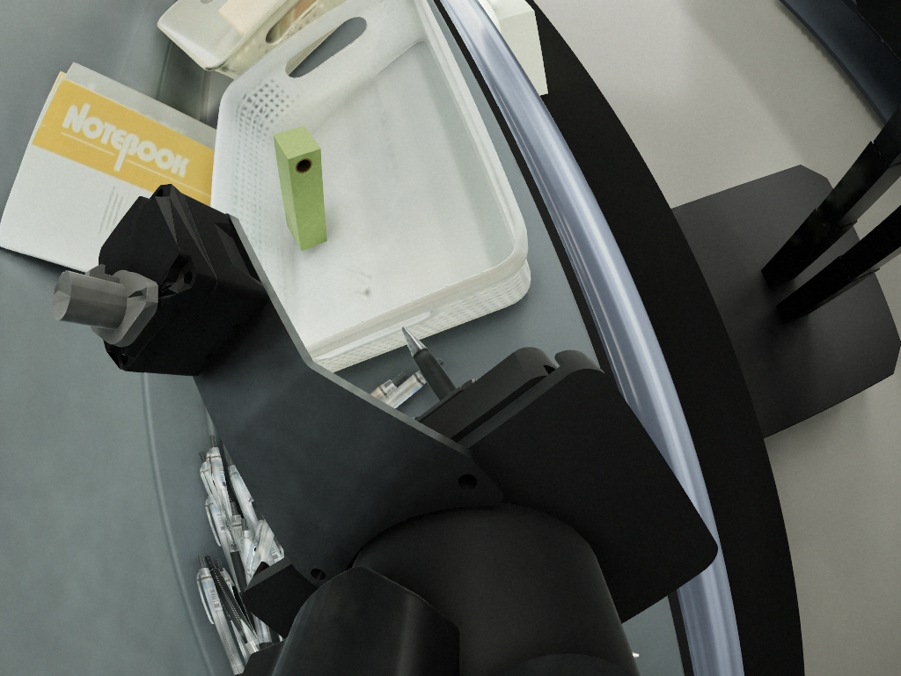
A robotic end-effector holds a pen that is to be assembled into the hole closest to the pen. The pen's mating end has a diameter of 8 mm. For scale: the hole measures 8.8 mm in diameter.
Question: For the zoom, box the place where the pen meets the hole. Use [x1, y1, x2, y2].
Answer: [200, 90, 510, 400]
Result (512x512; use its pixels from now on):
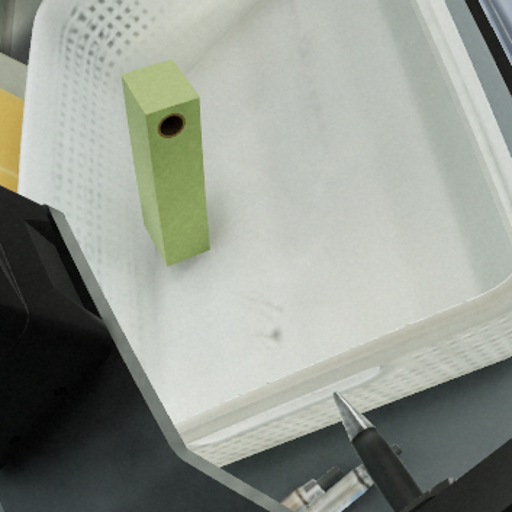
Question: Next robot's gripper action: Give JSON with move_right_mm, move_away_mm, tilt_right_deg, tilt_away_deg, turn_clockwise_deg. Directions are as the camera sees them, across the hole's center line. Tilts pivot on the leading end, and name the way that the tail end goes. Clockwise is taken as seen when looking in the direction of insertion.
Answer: {"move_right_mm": 2.9, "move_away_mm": -1.9, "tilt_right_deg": 0, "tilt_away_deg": -1, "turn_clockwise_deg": 0}
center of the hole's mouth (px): x=171, y=125
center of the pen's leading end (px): x=335, y=392
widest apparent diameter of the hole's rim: 25 px
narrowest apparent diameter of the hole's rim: 18 px
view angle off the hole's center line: 41 degrees
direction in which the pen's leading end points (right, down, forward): [-0.55, -0.77, 0.33]
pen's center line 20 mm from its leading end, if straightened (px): x=373, y=450
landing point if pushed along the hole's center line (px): x=166, y=133
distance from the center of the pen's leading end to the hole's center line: 3 mm
